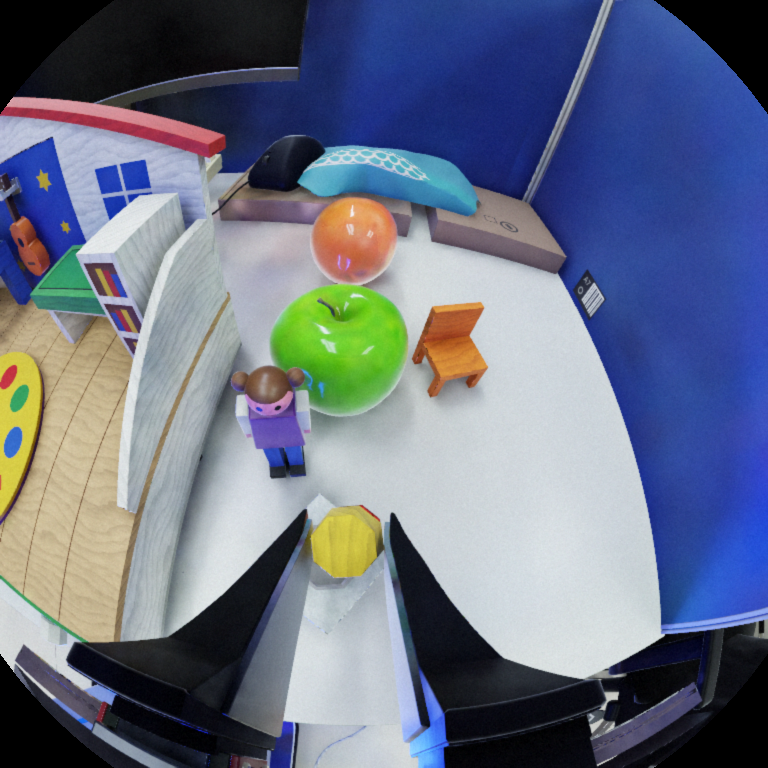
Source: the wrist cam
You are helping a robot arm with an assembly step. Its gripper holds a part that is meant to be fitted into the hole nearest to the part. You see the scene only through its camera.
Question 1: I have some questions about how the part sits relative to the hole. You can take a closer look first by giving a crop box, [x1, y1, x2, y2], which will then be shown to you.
[250, 460, 410, 620]
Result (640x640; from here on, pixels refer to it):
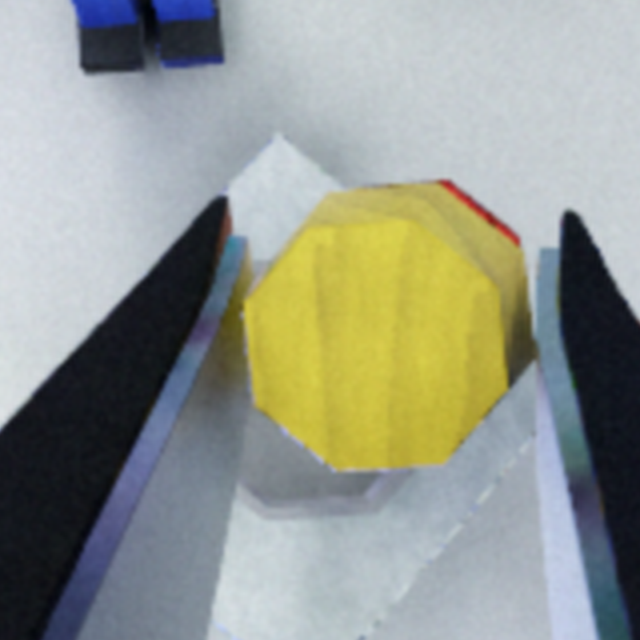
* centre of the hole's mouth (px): (307, 387)
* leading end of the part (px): (416, 288)
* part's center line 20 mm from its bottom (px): (397, 316)
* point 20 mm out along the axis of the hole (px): (308, 379)
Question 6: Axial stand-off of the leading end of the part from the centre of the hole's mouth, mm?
Can't tell exactly from nearly end-on: about 10 to 26 mm. A look from the side would help.
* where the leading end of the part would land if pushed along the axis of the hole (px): (401, 309)
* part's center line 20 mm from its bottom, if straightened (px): (436, 260)
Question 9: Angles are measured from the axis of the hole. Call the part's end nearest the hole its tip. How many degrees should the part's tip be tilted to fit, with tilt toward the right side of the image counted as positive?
-9°
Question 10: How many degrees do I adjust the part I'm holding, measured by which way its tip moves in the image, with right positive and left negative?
-9°
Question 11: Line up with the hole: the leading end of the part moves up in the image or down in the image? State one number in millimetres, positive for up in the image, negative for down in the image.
-9.7
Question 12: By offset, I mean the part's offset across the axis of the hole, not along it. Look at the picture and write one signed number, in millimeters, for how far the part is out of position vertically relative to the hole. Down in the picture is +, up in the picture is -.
-9.7 mm
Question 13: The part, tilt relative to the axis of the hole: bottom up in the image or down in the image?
up
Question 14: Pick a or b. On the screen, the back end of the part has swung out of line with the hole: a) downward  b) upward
a
